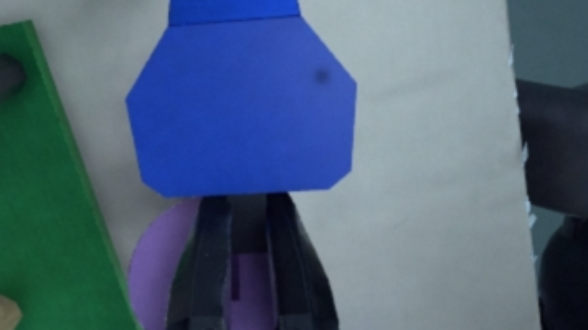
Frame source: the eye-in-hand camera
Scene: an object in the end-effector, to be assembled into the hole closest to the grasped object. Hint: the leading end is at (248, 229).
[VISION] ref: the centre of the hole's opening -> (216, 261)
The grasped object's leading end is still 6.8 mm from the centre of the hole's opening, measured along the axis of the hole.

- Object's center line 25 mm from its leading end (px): (244, 168)
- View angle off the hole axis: 29.9°
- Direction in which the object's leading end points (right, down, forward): [0.09, 0.90, 0.43]
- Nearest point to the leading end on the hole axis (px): (214, 251)
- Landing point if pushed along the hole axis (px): (249, 239)
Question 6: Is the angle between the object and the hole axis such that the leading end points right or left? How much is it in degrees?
1.4° left
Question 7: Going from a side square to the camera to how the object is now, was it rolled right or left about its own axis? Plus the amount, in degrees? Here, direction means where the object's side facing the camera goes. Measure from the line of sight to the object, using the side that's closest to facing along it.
1.0° left
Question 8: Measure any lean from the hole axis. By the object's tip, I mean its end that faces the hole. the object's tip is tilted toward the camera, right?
yes
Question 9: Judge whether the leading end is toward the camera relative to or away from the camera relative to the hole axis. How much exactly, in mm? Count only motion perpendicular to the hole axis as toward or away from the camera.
7 mm away
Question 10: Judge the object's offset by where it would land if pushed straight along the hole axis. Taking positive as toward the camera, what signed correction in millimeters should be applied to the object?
+7 mm
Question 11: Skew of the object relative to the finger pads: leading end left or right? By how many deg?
0.0°
